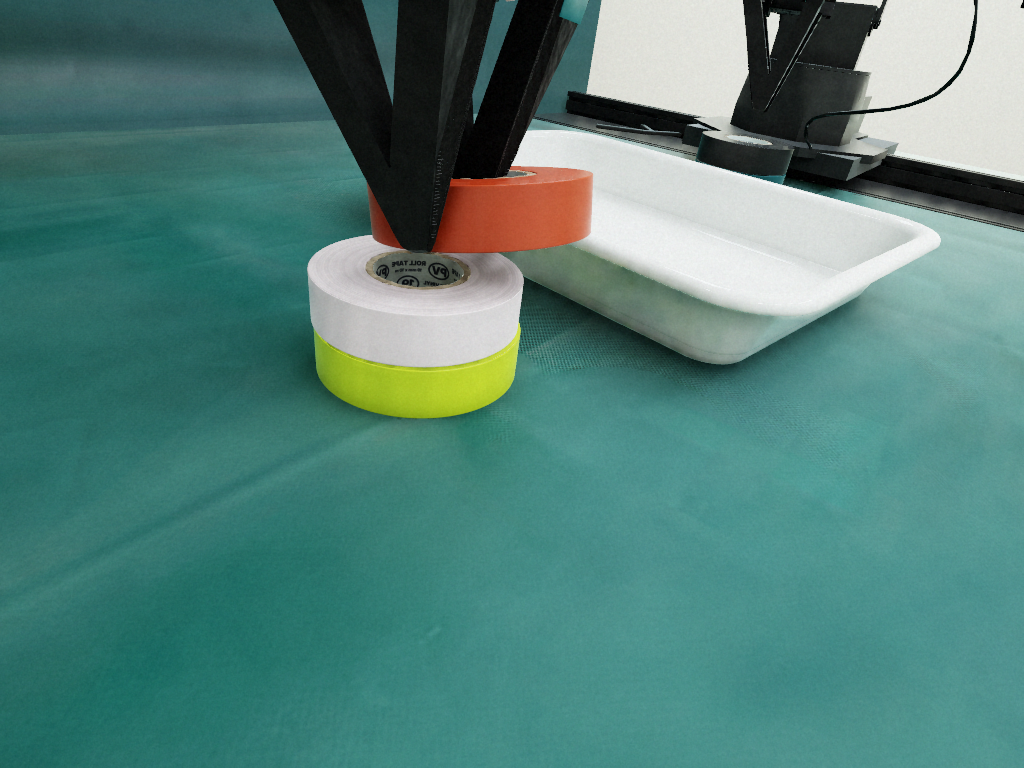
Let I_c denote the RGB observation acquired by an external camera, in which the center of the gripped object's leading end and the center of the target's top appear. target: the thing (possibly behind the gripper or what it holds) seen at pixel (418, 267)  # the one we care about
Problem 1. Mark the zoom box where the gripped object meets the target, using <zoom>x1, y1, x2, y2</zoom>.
<zoom>290, 0, 790, 500</zoom>
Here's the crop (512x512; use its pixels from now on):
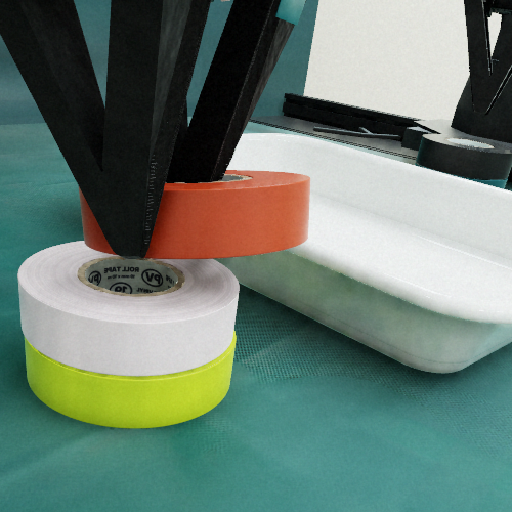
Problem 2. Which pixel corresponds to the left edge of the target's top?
(19, 264)
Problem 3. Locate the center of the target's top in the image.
(131, 274)
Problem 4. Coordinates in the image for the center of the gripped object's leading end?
(197, 237)
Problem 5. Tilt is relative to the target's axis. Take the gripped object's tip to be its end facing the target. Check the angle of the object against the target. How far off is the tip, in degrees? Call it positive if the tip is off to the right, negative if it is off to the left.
+7°
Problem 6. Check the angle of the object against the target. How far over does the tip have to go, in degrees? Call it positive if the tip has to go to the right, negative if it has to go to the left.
-7°
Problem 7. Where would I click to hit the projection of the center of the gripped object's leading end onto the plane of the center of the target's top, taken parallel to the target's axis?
(193, 280)
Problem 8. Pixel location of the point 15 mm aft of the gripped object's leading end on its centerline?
(195, 190)
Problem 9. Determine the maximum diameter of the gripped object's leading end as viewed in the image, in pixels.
223 px
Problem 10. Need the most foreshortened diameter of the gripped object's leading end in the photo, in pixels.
39 px
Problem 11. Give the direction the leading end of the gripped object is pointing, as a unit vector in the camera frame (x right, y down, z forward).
[0.01, 0.91, 0.40]
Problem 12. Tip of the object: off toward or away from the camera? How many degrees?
Toward, 8°
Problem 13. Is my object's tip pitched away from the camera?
No.
